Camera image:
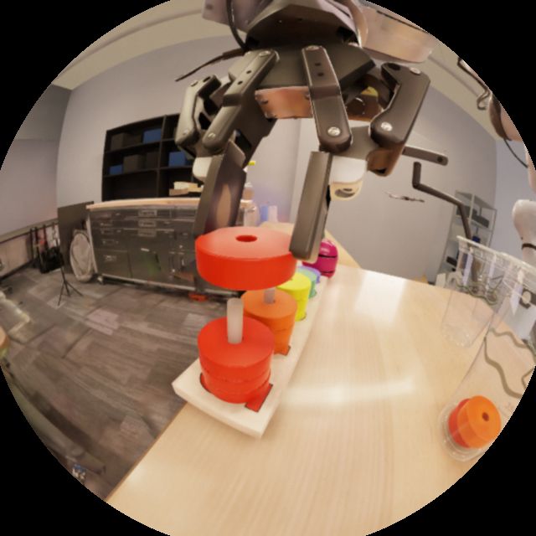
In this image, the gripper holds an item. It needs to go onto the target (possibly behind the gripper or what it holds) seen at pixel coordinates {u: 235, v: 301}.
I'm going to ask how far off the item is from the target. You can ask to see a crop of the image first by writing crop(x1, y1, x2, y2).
crop(150, 170, 320, 340)
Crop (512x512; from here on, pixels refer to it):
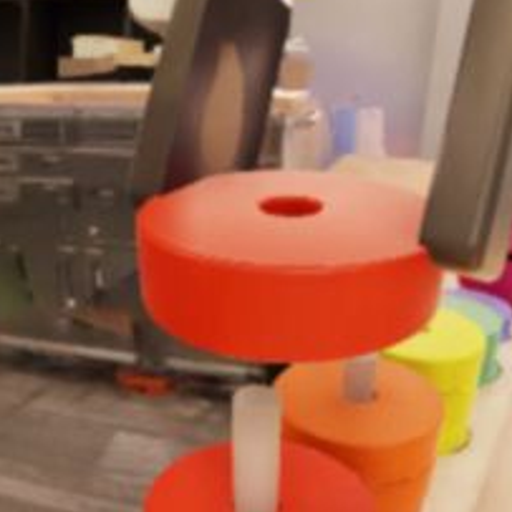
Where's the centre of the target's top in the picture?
(257, 395)
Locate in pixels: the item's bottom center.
(291, 285)
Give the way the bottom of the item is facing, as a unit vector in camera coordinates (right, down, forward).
[-0.06, 0.90, 0.43]
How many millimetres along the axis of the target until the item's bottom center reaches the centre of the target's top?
17 mm
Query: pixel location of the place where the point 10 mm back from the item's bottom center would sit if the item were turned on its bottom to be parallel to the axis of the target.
(297, 206)
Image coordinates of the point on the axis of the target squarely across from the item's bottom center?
(261, 279)
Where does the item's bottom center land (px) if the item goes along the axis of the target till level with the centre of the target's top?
(284, 402)
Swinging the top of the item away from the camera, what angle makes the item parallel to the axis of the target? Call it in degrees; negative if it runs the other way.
4
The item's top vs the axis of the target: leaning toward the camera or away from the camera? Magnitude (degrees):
Toward, 4°
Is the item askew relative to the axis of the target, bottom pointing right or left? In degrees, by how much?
Right, 2°
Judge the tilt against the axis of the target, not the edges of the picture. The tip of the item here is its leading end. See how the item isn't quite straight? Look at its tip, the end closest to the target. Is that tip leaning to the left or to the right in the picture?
Right
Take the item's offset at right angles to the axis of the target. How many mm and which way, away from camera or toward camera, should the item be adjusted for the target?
2 mm away from the camera.
